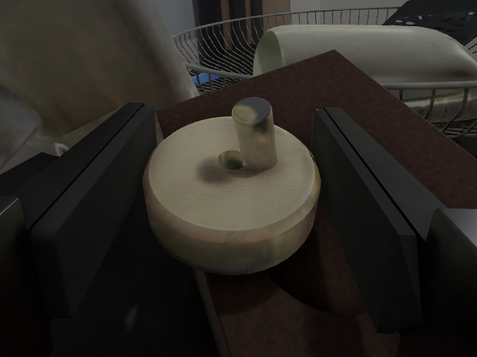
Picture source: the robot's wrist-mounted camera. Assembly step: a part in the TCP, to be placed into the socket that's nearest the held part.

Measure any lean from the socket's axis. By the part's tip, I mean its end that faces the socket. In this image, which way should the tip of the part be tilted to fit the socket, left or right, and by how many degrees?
Right, 4 degrees
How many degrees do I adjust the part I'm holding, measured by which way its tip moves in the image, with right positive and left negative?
4°
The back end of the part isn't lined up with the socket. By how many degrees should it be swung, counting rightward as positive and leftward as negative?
-4°
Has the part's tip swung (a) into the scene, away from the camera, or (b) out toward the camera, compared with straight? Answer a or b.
b
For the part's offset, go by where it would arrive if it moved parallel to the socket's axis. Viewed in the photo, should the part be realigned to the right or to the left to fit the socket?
Right
